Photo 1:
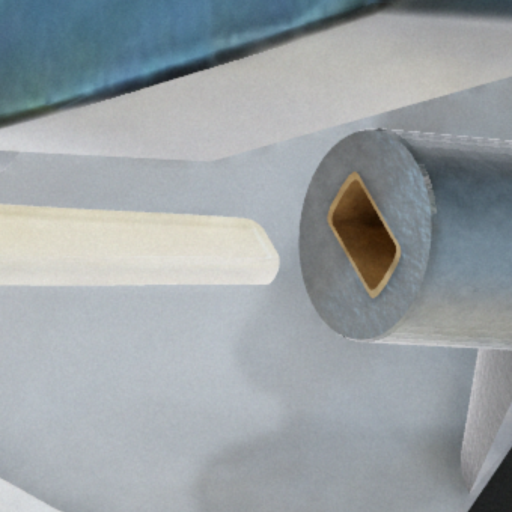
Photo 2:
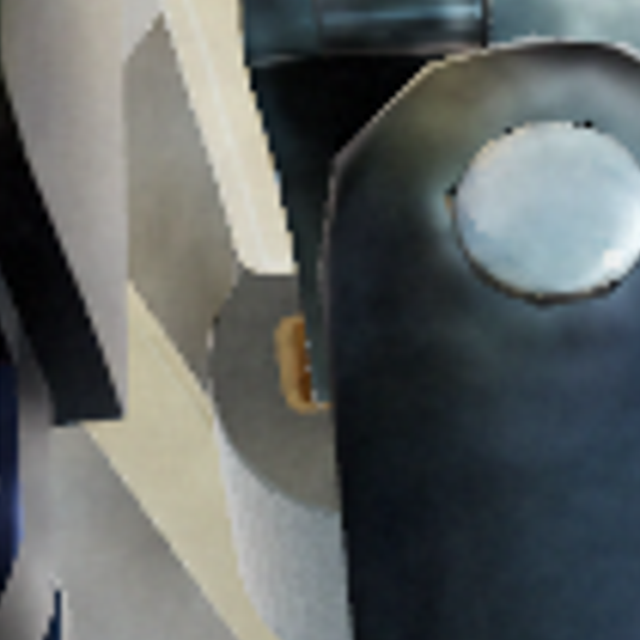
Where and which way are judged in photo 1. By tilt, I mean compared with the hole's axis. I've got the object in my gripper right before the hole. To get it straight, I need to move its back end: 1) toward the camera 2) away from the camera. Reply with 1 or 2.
2

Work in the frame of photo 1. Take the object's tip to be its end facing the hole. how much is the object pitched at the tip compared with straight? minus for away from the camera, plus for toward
-2°

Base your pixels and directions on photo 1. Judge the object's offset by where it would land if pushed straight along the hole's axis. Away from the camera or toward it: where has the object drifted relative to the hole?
Toward it

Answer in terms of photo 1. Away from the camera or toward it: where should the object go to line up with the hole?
Away from it

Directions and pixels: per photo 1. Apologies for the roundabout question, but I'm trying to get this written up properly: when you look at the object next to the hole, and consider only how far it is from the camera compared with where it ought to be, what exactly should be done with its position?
Move it farther from the camera

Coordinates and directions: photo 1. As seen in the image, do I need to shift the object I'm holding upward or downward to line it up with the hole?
upward

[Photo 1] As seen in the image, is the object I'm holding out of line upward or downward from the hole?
downward
